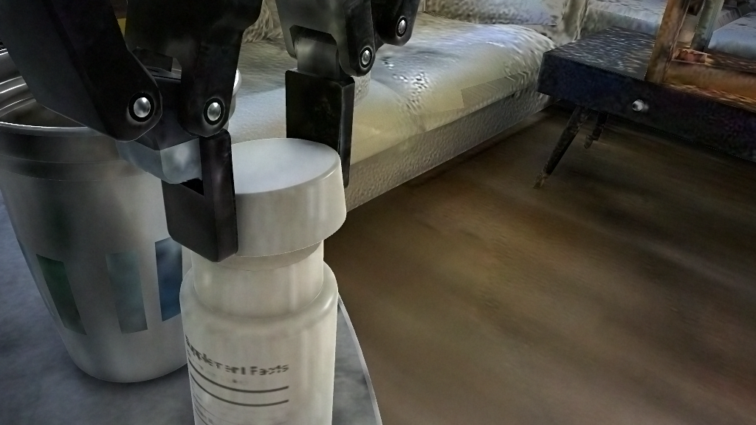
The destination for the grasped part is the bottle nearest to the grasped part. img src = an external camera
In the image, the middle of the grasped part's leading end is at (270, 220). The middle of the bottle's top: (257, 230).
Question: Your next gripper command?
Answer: Tilt the grasped part's top 7 degrees to the right and 7 degrees nearer to the camera, pivoting on its lower end. Move the grasped part 4 mm to the left and 4 mm further from the camera. Then push it straight on.
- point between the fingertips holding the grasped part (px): (266, 218)
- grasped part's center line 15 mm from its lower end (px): (263, 174)
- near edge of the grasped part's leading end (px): (271, 256)
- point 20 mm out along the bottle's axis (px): (255, 174)
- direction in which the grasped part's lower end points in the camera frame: [0.07, 0.90, 0.43]
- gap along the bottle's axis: 6 mm
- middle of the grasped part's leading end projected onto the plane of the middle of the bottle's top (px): (270, 237)
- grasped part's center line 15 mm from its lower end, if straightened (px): (269, 176)
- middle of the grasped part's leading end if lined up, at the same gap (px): (256, 213)
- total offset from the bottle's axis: 6 mm
